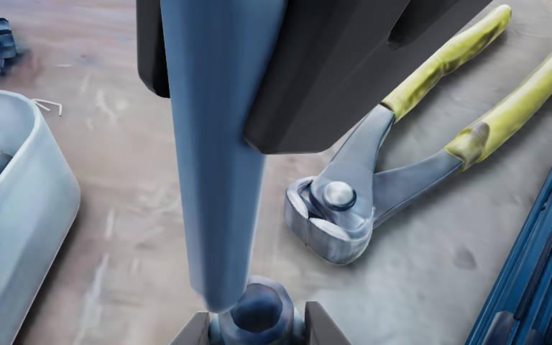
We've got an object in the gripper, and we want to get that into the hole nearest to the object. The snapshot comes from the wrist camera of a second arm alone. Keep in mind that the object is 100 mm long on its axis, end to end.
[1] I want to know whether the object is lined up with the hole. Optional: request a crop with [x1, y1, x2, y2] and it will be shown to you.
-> [70, 95, 320, 345]
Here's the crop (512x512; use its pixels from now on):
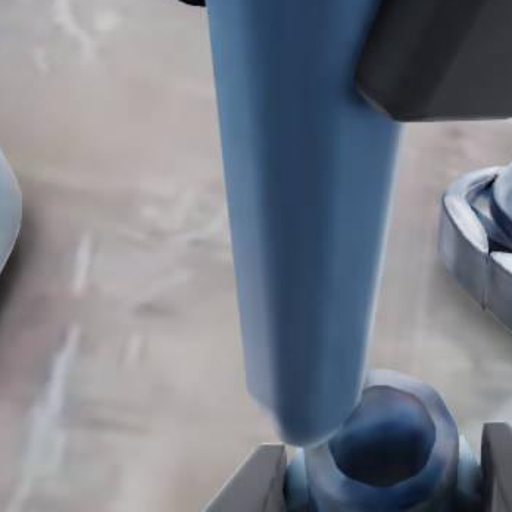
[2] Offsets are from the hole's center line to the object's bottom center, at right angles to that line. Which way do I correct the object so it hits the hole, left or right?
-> right
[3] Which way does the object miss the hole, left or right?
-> left
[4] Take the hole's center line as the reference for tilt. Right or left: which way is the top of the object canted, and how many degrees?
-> Right, 3.9 degrees
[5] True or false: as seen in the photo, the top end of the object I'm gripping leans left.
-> False
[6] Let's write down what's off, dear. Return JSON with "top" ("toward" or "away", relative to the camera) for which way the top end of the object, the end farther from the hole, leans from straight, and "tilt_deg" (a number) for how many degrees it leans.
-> {"top": "toward", "tilt_deg": 5.8}
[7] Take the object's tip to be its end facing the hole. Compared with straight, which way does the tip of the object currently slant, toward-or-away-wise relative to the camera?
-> Away from the camera
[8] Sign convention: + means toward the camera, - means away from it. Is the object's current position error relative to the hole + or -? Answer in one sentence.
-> The error is -.
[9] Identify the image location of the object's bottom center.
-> [305, 413]
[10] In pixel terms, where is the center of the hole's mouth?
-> [381, 434]
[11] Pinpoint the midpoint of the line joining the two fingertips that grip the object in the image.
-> [339, 50]
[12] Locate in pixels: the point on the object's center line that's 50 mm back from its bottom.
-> [314, 60]
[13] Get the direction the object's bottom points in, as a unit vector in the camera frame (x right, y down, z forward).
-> [-0.10, 0.58, 0.81]
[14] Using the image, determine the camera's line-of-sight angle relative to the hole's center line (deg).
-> 25.4°
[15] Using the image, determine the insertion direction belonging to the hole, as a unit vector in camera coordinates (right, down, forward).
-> [-0.02, 0.66, 0.75]
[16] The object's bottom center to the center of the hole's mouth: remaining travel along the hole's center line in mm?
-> 3.6 mm
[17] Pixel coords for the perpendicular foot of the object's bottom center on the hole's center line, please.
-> [381, 417]
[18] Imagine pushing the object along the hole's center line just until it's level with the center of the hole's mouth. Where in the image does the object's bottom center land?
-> [307, 430]
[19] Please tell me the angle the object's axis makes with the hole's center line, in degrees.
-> 7.0°
